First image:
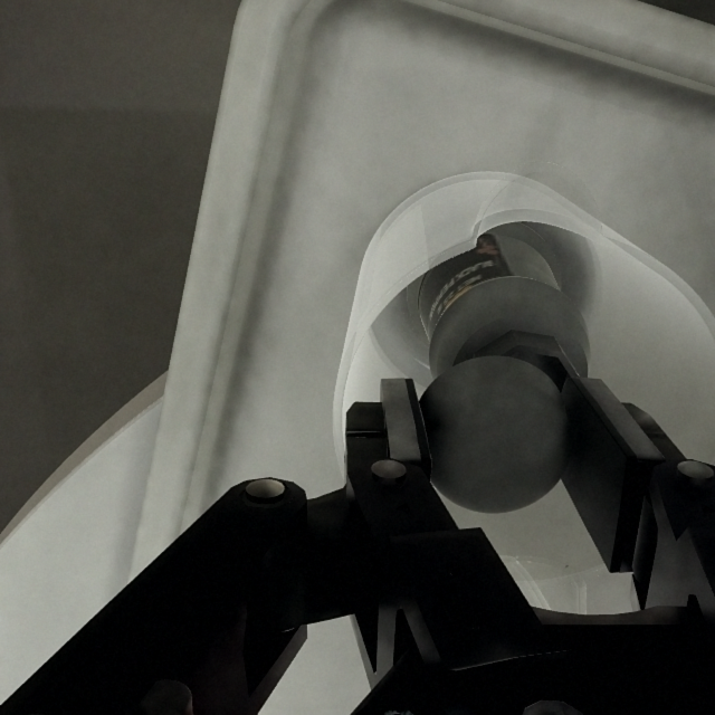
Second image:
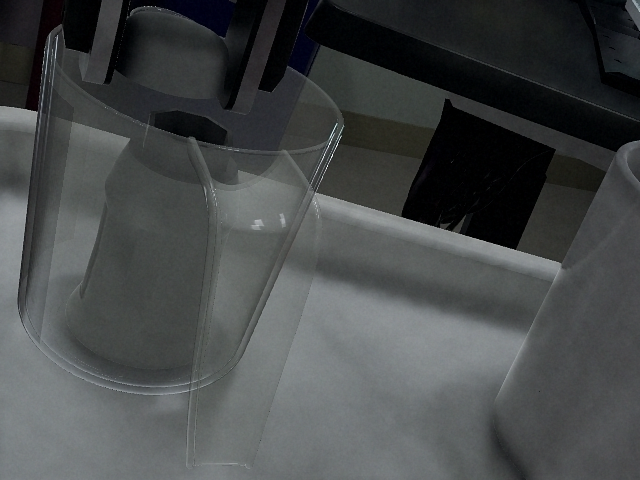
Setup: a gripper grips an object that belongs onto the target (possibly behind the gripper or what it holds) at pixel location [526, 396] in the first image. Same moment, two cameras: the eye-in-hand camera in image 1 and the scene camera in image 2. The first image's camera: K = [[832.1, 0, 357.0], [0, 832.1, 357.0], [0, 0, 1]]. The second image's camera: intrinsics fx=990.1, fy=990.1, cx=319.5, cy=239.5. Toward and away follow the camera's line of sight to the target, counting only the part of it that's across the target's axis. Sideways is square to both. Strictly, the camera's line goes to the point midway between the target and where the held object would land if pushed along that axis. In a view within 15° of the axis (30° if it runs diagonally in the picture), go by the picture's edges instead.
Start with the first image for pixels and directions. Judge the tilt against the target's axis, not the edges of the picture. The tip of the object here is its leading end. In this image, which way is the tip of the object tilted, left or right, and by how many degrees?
Left, 2 degrees
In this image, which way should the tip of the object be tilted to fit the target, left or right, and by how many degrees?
Right, 2 degrees
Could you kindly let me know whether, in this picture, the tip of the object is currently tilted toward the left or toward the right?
The tip is tilted toward the left.
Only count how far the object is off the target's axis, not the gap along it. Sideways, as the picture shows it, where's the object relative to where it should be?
Too far left
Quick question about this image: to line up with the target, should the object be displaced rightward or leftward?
It should be displaced rightward.
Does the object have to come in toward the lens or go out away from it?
out
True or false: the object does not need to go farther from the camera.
False
